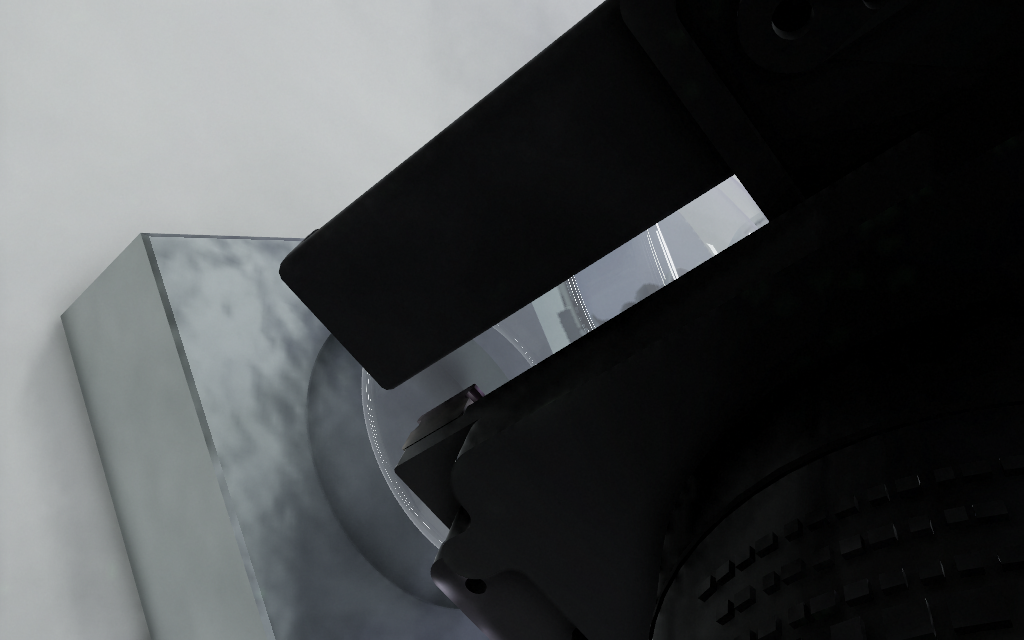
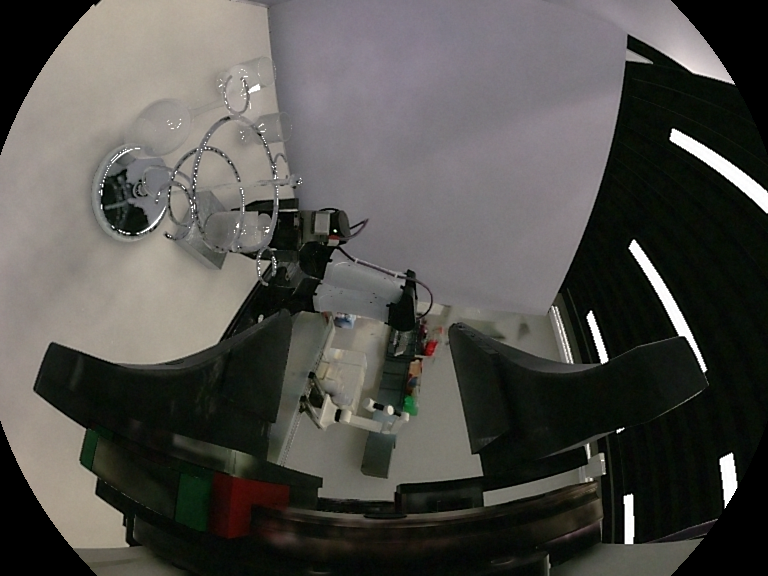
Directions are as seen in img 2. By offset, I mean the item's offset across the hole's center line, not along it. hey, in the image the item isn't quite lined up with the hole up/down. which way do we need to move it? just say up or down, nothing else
down

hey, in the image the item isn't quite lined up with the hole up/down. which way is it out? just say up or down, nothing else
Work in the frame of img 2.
up

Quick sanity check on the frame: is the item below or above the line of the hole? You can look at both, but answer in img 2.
Above

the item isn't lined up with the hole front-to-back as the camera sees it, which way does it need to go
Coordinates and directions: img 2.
back, away from the camera

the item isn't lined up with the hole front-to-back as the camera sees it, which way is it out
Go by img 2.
forward, toward the camera

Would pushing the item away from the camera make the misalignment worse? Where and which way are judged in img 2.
No
